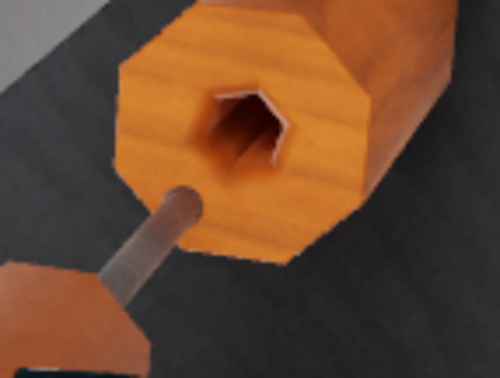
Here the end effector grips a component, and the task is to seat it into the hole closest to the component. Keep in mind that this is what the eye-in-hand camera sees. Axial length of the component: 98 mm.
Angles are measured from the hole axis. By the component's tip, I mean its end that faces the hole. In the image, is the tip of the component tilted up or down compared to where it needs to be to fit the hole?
down
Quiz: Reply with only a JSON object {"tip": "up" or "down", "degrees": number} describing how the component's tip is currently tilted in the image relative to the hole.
{"tip": "down", "degrees": 3.4}
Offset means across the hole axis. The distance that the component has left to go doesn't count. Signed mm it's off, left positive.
2.8 mm
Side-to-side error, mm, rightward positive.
-2.8 mm
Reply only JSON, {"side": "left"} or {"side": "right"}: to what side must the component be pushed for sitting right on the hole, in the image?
{"side": "right"}
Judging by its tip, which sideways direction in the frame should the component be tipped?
Right
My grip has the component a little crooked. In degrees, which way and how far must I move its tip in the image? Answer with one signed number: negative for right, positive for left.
-3.9°
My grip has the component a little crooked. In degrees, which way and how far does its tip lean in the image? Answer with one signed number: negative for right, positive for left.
3.9°
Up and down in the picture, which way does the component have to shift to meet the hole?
Up
